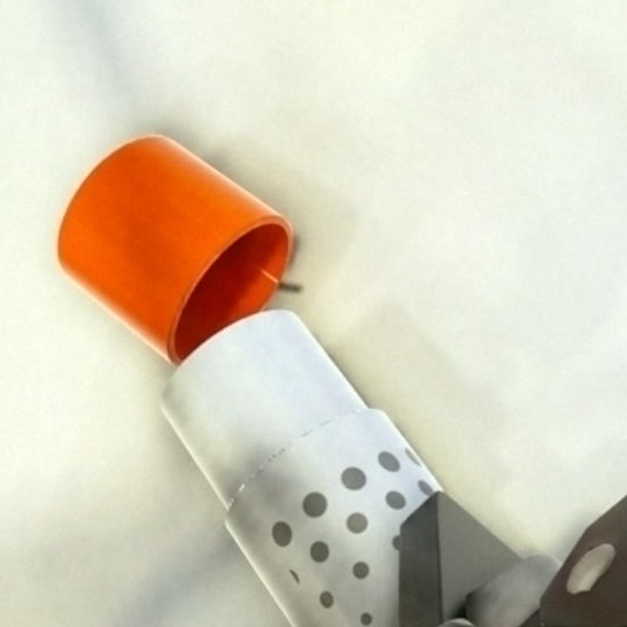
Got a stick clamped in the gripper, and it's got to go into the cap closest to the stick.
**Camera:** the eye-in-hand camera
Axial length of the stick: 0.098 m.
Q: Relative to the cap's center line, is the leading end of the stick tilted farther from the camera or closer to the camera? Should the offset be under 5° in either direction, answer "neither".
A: neither
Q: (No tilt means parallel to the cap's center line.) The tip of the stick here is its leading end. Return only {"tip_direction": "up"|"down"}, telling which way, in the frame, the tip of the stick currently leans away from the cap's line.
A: {"tip_direction": "up"}
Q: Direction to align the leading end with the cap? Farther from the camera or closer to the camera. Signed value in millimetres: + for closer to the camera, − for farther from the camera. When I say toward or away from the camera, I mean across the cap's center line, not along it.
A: -2.9
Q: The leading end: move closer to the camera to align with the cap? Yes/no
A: no
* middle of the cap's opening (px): [232, 294]
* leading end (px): [231, 366]
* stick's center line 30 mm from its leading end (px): [351, 534]
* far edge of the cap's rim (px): [257, 315]
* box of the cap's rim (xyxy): [174, 222, 288, 362]
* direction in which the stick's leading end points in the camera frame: [-0.54, -0.73, 0.42]
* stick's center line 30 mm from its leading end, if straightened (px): [395, 494]
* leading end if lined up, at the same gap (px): [272, 324]
